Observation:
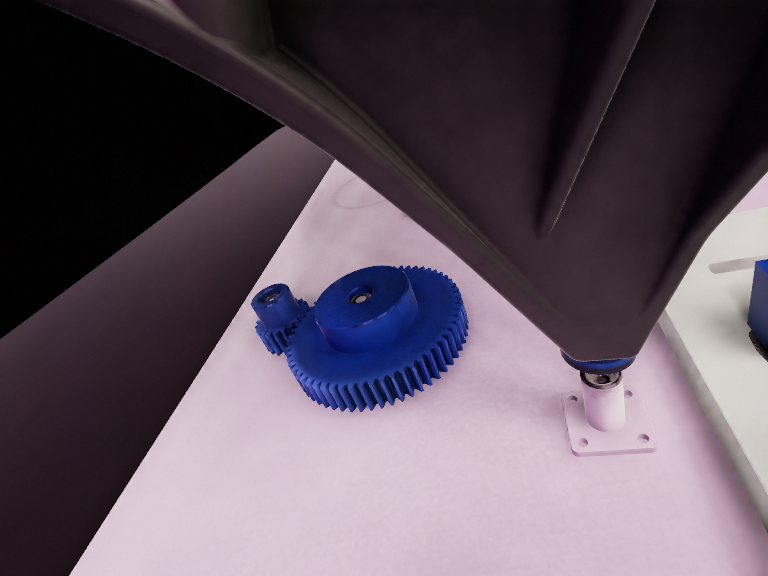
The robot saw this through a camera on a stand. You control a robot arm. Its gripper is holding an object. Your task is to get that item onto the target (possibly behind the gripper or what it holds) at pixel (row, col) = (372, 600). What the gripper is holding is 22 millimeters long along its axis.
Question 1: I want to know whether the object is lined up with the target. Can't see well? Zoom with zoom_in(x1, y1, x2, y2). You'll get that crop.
zoom_in(550, 290, 680, 420)
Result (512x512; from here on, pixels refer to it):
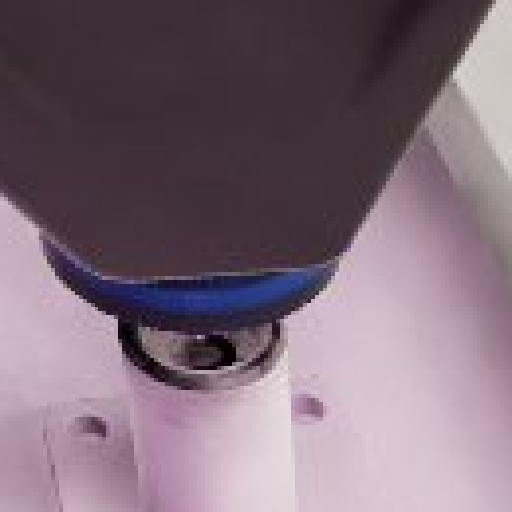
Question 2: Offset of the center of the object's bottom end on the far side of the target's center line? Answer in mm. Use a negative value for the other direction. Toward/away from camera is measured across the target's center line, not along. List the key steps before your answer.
Leading end at [186, 238], target at [200, 325]
Gap along the axis ≈ 7.0 mm
Pushed straight on, it lands at [195, 330]
Its miss has a component of 4.8 px closer to the camera
Scale that way ≈ 13.72 px/mm
Offset = 4.8 / 13.72 = 0.3 mm
So: -0.3
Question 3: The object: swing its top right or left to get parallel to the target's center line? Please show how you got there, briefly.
Leading end at [186, 238]
10 mm back along its center line: [183, 94]
If it were straight, that would be at [171, 93]
The difference has a component of 11.6 px right
At about 22.19 px/mm, that's 11.6 / 22.19 = 0.5 mm
Its top leans asin(0.5 / 10) = 3° that way, so its leading end points left
So: left
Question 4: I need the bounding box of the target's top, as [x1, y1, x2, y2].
[116, 269, 287, 385]
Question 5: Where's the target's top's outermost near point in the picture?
[206, 386]
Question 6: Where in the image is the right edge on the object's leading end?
[341, 238]
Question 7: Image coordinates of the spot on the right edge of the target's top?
[288, 324]
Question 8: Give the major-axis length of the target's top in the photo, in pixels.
171 px
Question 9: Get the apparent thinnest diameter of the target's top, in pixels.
116 px
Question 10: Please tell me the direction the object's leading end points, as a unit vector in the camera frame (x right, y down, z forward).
[0.28, 0.79, 0.55]
